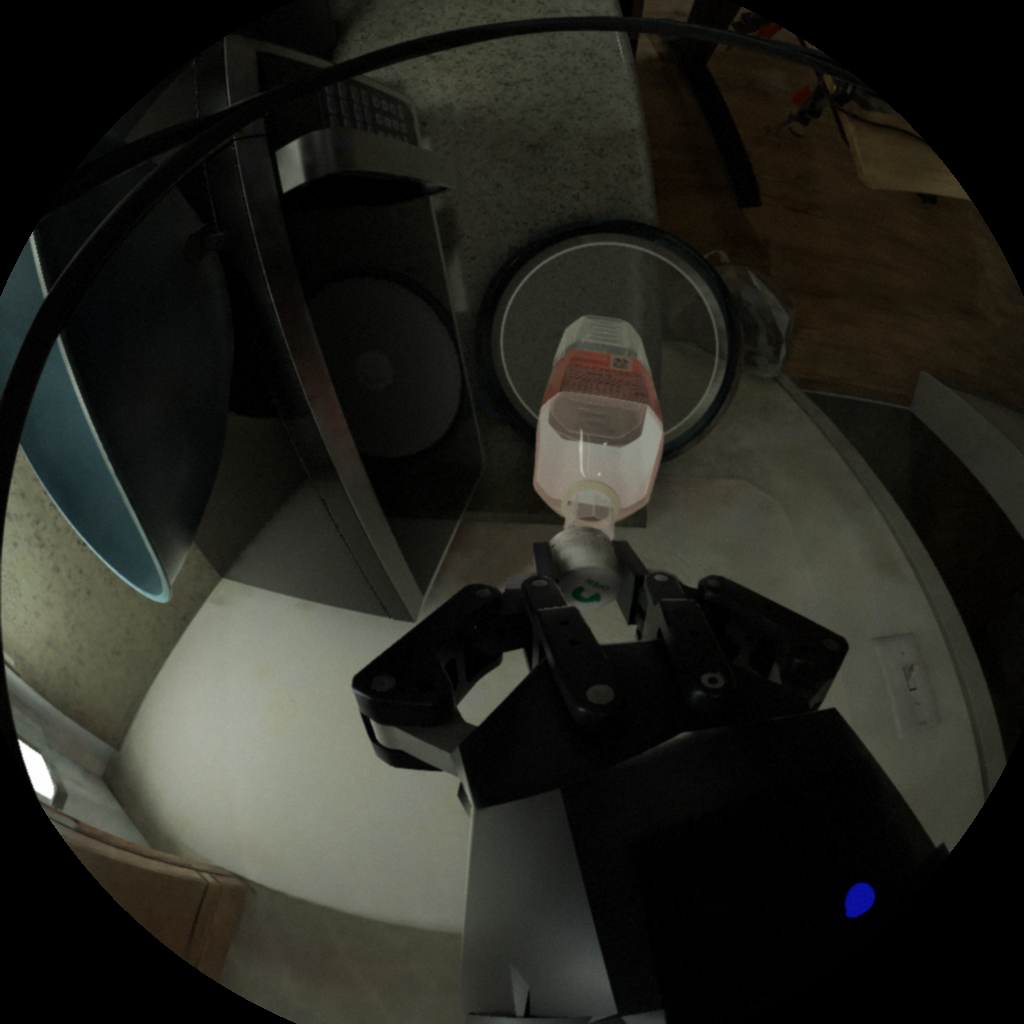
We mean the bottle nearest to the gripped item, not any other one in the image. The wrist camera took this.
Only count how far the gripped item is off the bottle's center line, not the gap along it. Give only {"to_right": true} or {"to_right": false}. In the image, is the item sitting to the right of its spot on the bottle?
{"to_right": false}
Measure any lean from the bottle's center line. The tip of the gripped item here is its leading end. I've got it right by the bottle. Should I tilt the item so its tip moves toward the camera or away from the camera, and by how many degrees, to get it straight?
Tip toward the camera, 4°
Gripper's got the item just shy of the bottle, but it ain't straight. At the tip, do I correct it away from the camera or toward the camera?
Toward
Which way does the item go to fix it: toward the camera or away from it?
Away from the camera, 4.9 mm.
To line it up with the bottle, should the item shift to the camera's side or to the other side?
the other side
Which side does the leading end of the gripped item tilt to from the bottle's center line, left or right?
left
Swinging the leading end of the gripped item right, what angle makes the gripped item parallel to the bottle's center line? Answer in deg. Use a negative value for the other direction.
13
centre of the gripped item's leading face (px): [578, 552]
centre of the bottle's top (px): [589, 533]
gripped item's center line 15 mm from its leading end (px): [582, 576]
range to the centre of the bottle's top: 19.0 cm
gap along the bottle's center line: 18.2 mm
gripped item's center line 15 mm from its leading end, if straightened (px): [574, 577]
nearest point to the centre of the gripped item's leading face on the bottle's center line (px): [586, 560]
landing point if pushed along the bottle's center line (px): [581, 525]
